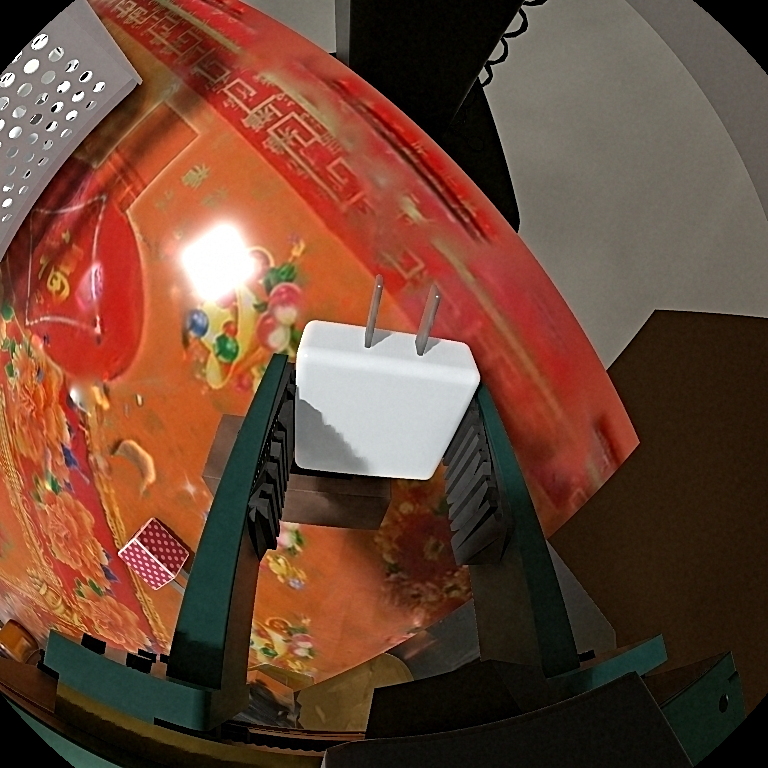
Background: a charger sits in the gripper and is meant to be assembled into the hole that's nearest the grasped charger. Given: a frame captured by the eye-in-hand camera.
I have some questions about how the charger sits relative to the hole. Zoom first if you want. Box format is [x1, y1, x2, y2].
[150, 270, 550, 670]
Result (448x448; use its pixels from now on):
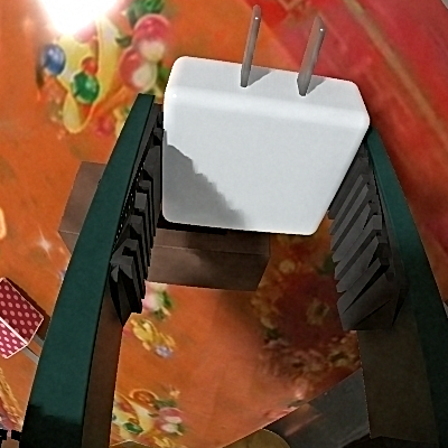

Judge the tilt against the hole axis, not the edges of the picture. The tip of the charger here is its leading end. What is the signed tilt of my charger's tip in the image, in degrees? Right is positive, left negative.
-2°

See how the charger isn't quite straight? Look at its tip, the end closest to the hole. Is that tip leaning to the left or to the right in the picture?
Left

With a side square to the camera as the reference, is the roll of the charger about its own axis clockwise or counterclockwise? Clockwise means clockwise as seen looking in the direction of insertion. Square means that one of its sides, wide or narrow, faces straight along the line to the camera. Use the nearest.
counterclockwise

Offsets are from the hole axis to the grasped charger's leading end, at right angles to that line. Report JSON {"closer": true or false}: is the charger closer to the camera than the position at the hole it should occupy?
{"closer": true}

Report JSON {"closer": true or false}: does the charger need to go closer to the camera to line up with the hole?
{"closer": false}

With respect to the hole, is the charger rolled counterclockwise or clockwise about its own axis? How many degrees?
counterclockwise, 1°

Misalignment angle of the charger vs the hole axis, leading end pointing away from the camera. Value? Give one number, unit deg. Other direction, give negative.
-5

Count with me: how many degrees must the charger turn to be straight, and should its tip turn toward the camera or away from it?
5 degrees, away from the camera.

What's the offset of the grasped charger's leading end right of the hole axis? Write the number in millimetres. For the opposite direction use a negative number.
24.1

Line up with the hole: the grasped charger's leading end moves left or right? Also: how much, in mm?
left, 24.1 mm
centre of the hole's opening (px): (161, 204)
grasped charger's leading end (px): (240, 211)
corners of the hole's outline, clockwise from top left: (101, 174), (233, 189), (231, 235), (87, 218)
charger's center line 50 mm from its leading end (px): (277, 65)
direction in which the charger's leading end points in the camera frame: [-0.19, 0.75, 0.64]
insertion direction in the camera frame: [-0.16, 0.70, 0.70]
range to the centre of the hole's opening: 12.3 cm

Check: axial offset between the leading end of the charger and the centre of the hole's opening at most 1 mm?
no
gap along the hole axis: 8.2 mm
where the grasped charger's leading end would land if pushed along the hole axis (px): (237, 224)
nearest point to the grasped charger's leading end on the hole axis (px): (160, 189)
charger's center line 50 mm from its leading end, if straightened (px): (269, 76)
